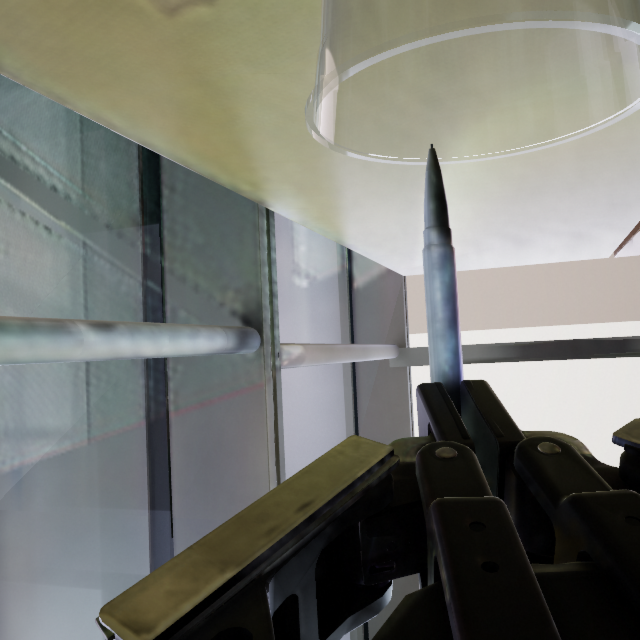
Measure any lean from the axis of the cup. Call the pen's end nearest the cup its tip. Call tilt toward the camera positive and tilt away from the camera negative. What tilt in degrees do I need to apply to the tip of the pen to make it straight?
+3°
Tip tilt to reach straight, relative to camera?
3° toward the camera.
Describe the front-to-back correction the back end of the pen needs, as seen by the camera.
Leaning away from the camera
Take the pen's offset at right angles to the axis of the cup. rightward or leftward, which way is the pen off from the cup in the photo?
leftward
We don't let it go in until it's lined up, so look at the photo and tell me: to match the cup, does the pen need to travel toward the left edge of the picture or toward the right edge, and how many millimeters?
Toward the right edge, 12.4 mm
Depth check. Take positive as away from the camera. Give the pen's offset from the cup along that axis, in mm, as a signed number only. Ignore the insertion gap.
+8.9
